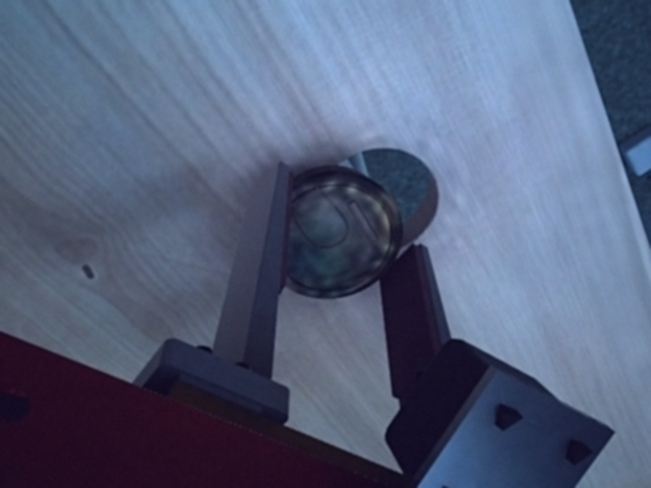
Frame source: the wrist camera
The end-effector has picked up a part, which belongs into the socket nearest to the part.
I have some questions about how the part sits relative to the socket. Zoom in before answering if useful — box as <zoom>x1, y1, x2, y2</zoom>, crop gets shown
<zoom>150, 0, 540, 390</zoom>
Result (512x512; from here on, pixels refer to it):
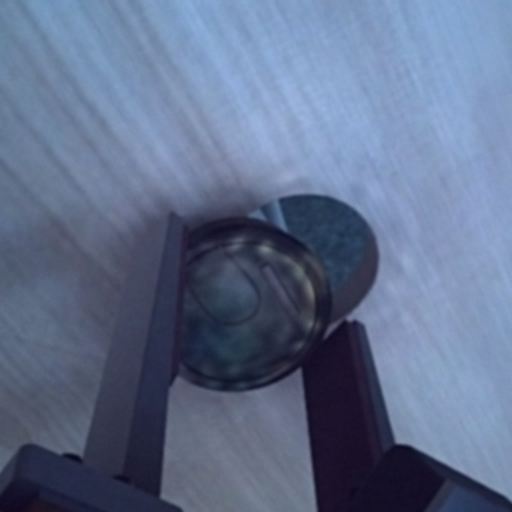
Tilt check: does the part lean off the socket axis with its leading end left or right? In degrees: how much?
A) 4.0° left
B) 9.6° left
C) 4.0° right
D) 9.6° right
A
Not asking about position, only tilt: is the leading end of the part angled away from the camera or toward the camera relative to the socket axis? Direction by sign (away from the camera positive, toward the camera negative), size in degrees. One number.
4.6
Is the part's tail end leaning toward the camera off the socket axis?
yes
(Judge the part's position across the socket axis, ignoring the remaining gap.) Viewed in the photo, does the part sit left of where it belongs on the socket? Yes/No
Yes
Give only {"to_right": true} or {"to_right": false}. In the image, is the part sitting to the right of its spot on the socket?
{"to_right": false}
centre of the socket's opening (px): x=300, y=267
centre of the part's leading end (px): x=234, y=288
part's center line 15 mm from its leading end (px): x=242, y=313
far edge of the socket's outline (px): x=313, y=331
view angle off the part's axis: 27.0°
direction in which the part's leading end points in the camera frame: [-0.13, -0.47, 0.87]
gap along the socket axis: 6.6 mm
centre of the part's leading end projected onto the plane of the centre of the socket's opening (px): x=233, y=276
